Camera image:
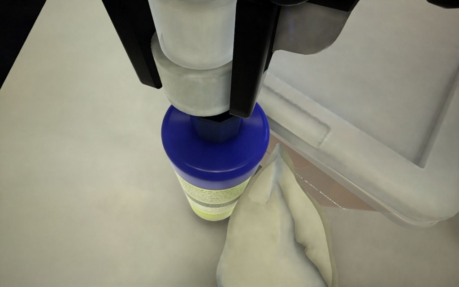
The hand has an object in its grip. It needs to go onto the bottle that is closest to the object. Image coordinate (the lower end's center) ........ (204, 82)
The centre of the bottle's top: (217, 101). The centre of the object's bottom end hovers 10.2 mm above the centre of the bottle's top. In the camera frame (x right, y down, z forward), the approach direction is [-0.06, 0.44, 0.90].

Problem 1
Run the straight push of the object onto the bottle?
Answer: Not yet. Move the object 0.0044 m right. Then slide it straight on.
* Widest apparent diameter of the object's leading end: 82 px
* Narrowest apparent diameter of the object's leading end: 63 px
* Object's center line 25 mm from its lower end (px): (199, 11)
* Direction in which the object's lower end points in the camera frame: [-0.05, 0.44, 0.90]
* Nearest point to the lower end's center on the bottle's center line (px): (217, 83)
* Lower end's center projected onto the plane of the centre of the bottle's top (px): (205, 100)
